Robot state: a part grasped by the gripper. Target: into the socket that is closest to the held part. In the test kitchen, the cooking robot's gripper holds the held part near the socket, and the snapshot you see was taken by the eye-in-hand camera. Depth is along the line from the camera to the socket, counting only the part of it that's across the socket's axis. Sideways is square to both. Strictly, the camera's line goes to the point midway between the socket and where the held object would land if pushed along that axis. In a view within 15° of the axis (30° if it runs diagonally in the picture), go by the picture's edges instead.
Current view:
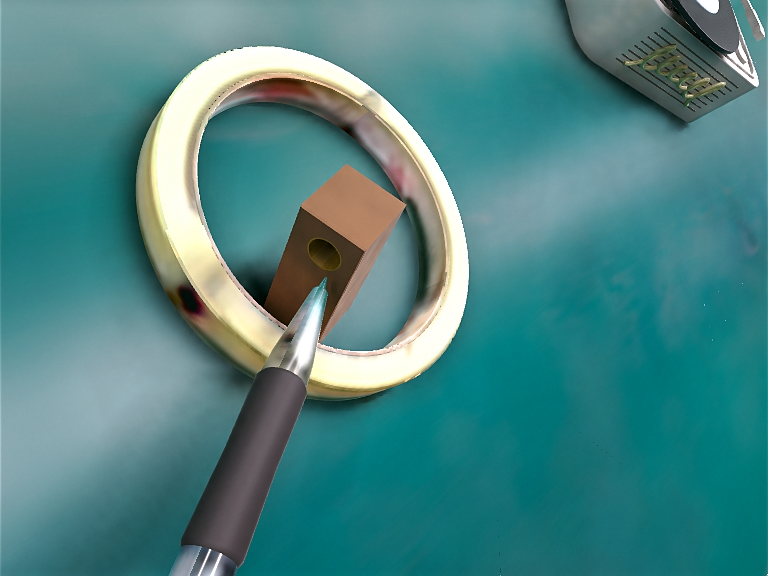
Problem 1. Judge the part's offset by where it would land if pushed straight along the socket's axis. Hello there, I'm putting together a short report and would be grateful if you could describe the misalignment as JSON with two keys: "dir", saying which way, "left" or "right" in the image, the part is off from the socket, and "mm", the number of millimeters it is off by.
{"dir": "right", "mm": 3.5}

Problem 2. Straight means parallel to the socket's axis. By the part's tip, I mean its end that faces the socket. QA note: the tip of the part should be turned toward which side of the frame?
Right

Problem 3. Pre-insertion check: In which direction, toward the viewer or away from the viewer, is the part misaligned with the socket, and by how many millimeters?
Away from the viewer, 1.7 mm

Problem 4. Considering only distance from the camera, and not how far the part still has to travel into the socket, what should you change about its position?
Move it closer to the camera
